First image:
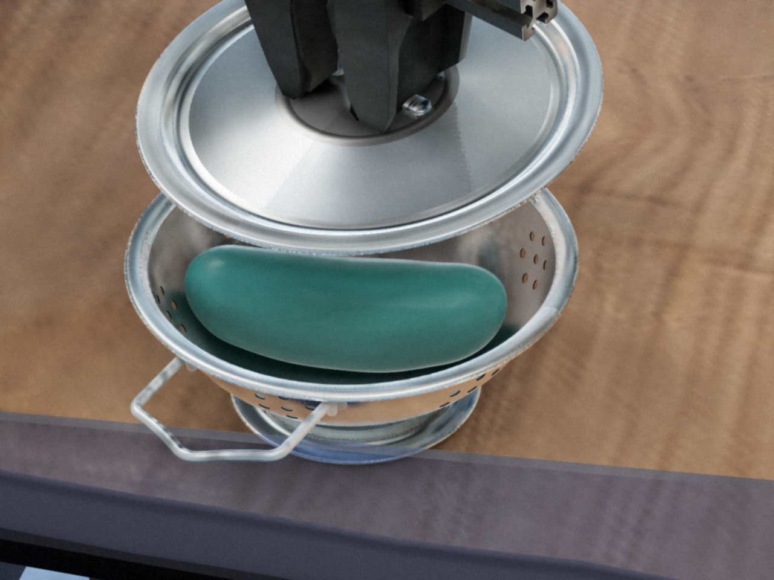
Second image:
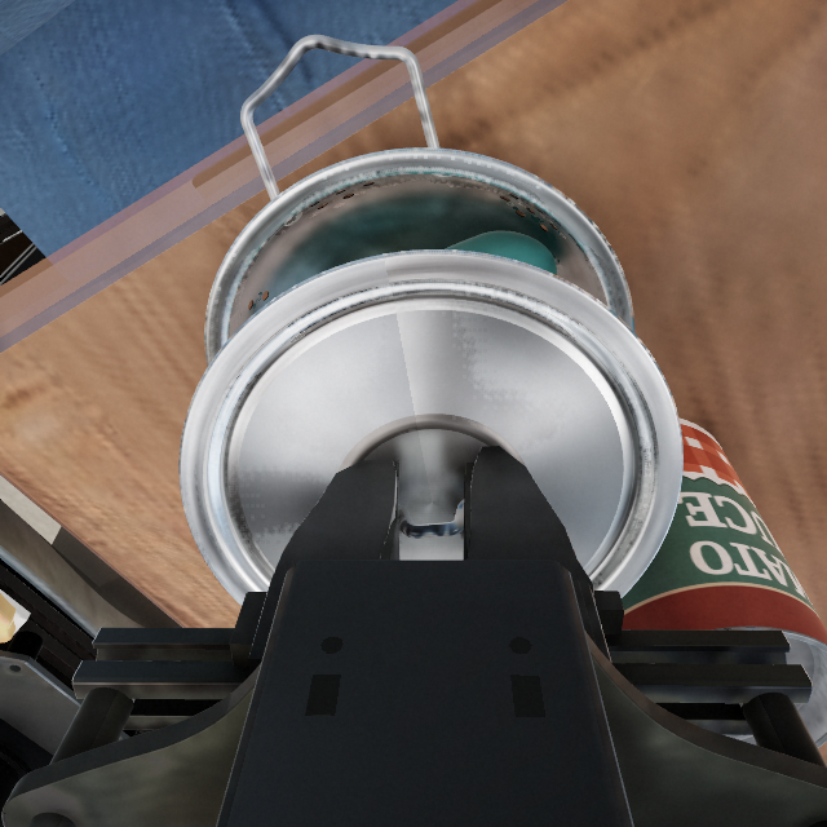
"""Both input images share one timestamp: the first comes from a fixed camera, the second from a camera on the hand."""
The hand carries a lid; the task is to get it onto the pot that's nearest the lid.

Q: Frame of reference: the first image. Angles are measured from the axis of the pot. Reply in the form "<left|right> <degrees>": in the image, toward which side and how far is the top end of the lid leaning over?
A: left 5
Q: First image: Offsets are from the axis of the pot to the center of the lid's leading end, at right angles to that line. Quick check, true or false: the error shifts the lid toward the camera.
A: False
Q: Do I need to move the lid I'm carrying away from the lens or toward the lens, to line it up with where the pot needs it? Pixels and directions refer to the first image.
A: I need to move it toward the lens.
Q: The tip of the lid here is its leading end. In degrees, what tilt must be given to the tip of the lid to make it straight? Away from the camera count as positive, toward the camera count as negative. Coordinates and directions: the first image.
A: -6°
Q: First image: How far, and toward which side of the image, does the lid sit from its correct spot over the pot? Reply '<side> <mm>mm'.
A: right 4.6mm
